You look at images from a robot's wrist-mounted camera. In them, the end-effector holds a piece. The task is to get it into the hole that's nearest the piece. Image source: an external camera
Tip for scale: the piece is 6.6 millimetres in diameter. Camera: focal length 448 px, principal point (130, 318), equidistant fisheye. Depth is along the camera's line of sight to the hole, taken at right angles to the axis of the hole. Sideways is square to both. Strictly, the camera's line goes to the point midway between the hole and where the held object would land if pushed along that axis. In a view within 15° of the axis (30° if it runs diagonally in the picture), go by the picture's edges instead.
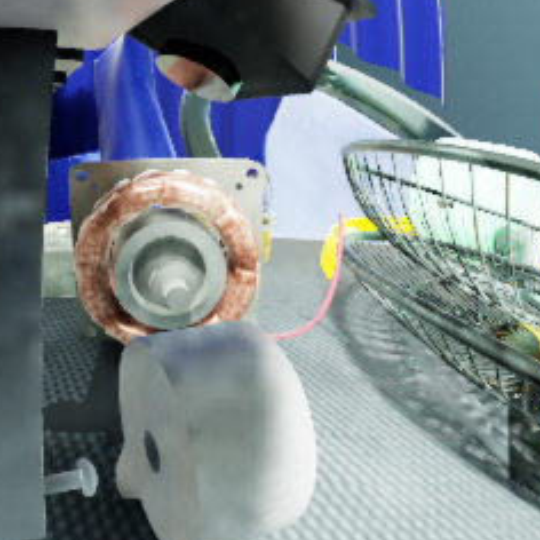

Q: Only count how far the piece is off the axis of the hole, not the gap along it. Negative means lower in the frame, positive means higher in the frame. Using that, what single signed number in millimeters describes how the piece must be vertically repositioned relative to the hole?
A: +2 mm
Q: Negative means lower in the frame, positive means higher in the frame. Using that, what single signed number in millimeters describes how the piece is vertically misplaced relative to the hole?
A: -2 mm
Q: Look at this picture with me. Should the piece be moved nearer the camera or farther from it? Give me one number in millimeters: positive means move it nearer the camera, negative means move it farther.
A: +2 mm
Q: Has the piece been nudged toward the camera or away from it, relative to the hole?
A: Away from it
